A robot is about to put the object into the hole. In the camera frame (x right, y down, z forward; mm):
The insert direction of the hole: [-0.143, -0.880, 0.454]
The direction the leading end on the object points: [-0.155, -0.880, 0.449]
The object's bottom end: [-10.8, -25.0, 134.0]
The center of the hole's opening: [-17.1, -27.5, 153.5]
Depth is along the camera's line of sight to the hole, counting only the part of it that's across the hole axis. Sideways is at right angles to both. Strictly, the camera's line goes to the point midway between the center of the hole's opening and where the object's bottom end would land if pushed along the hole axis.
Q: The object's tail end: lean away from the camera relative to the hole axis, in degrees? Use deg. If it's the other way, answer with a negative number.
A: 0
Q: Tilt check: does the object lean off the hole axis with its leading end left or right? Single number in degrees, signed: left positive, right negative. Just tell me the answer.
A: 1
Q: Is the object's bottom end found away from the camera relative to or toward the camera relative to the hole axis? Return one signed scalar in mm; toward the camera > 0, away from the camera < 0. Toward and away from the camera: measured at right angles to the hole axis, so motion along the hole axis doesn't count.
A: 16.3
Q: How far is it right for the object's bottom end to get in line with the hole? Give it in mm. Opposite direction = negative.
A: -4.5
